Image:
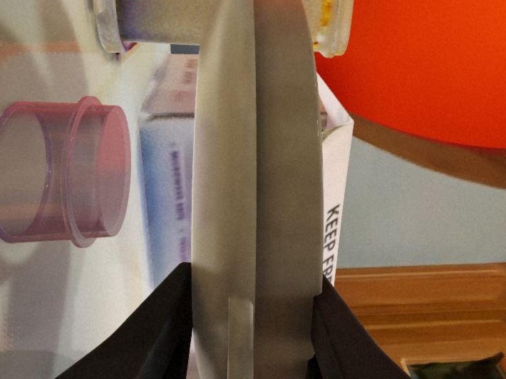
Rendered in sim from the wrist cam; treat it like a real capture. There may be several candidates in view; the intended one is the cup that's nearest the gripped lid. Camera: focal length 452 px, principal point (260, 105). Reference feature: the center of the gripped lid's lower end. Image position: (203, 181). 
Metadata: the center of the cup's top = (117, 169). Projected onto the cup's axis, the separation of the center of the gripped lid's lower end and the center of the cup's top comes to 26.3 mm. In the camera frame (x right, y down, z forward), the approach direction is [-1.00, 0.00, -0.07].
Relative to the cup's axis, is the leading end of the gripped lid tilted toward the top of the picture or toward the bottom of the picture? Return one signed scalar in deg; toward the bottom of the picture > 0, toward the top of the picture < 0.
-1
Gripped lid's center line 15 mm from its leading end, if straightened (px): (249, 181)
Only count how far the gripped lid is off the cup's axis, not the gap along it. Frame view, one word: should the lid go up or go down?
up
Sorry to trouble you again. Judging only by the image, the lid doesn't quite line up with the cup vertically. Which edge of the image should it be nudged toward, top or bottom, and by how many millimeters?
Top, 4.0 mm
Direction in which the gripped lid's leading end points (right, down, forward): [-1.00, -0.01, -0.08]
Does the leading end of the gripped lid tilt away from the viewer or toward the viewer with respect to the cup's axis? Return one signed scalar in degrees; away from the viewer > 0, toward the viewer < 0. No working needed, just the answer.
0
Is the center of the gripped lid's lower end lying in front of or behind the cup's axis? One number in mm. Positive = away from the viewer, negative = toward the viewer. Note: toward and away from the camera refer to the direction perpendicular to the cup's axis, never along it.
3.5
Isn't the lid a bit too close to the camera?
No
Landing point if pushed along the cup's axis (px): (119, 182)
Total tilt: 1°
